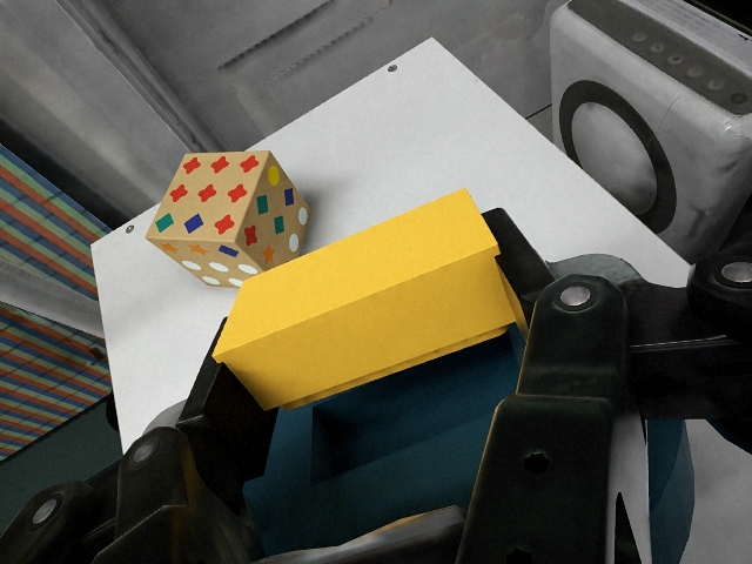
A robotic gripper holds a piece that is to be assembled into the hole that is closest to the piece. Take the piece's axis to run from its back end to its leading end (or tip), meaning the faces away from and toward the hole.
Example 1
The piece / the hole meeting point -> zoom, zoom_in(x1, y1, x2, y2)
zoom_in(170, 104, 630, 564)
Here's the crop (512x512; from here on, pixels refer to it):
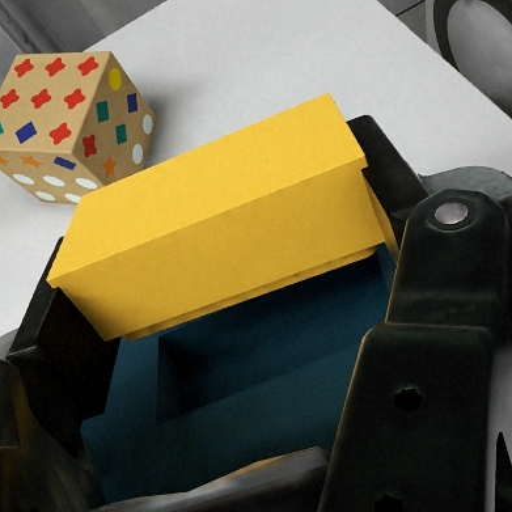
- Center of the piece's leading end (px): (242, 262)
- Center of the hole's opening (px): (276, 327)
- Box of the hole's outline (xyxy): [155, 248, 429, 425]
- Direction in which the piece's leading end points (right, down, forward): [0.41, 0.78, 0.48]
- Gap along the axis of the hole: 22 mm
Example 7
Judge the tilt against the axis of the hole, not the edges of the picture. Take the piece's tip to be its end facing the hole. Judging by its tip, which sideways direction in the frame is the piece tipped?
Right
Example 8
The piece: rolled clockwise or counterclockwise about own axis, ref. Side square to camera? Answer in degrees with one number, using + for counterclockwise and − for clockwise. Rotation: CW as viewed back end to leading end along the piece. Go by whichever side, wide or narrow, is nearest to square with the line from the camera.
-15
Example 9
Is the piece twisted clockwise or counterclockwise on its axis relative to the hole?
Clockwise
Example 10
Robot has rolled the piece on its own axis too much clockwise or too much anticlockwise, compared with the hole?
clockwise
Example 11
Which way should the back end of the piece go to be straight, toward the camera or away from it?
Away from the camera, by 7°.
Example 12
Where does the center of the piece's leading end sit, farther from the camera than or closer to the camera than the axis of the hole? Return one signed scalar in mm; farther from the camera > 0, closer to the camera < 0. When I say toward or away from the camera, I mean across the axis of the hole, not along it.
-2
